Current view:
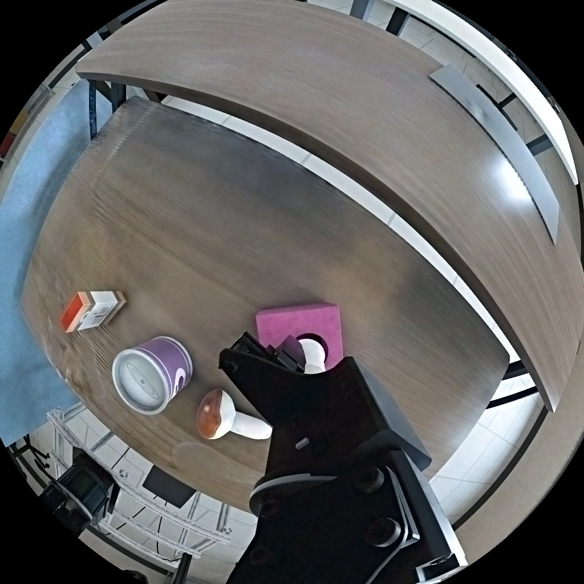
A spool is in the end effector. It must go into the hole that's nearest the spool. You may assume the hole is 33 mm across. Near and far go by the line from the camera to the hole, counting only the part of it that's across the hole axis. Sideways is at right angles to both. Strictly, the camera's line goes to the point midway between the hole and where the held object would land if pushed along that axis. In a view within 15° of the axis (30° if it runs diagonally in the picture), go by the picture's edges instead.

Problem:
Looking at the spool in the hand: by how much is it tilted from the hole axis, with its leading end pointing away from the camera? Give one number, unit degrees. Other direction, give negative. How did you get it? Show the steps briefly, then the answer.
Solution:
Leading end at (306, 355)
20 mm back along its center line: (306, 366)
If it were straight, that would be at (309, 363)
The difference has a component of 1.1 px farther from the camera
At about 1.28 px/mm, that's 1.1 / 1.28 = 0.9 mm
Its rear end leans asin(0.9 / 20) = 3° that way, so its leading end points closer to the camera
Final answer: -3
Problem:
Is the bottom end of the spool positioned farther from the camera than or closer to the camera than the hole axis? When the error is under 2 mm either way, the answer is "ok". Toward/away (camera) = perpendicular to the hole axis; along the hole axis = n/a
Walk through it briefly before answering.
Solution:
Leading end at (306, 355), hole at (308, 352)
Gap along the axis ≈ 2.5 mm
Pushed straight in, it lands at (306, 355)
Its miss has a component of 1.0 px farther from the camera
Scale that way ≈ 1.16 px/mm
Offset = 1.0 / 1.16 = 0.9 mm
Final answer: ok
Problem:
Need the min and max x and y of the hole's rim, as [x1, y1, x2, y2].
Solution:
[288, 333, 328, 371]
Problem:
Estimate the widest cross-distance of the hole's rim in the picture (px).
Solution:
41 px
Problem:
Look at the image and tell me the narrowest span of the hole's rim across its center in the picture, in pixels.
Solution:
38 px
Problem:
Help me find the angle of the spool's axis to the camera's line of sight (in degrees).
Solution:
22°
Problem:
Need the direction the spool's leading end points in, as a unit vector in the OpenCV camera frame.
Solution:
[0.06, -0.11, 0.99]
